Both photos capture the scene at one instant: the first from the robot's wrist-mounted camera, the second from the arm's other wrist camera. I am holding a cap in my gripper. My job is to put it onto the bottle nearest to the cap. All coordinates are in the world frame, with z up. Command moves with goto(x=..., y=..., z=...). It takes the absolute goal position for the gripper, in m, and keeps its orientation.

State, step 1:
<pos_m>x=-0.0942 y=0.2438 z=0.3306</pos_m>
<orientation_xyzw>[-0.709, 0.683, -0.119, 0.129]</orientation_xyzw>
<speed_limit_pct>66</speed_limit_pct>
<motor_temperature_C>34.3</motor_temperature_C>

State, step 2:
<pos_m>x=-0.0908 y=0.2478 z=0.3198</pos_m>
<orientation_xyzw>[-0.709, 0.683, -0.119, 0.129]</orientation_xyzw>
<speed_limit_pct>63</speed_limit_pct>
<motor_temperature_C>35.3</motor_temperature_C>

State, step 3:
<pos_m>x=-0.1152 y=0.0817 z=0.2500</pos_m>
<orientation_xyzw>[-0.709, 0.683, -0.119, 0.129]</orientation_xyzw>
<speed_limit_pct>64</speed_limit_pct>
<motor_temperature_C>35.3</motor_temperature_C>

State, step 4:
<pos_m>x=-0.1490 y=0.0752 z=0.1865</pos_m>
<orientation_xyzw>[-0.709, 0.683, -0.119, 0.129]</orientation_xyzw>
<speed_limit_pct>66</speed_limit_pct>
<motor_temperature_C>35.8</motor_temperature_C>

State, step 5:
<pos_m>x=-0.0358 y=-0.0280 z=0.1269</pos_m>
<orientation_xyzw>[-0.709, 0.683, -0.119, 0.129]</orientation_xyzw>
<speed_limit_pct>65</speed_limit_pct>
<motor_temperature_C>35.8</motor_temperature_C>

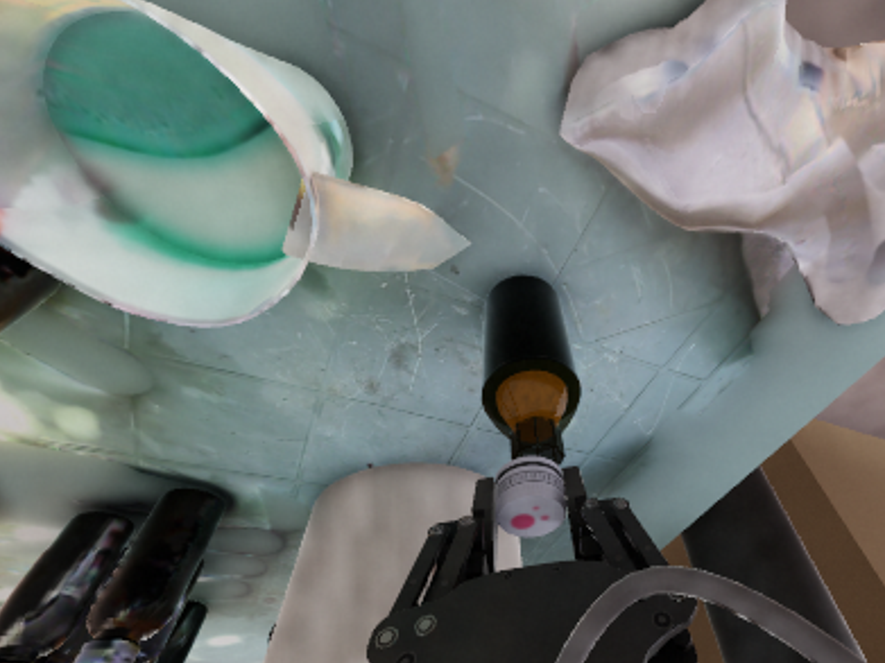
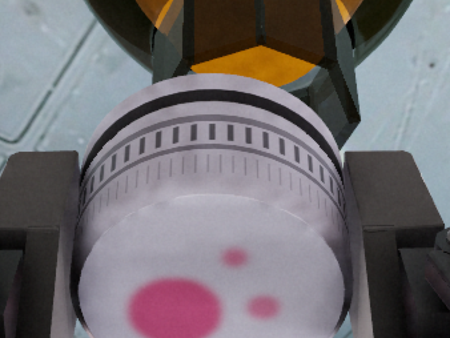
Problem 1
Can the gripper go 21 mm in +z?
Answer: goto(x=-0.0358, y=-0.0280, z=0.1479)
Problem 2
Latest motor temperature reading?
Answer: 35.8 C
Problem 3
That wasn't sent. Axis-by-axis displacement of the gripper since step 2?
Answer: x=0.0550 y=-0.2758 z=-0.1929
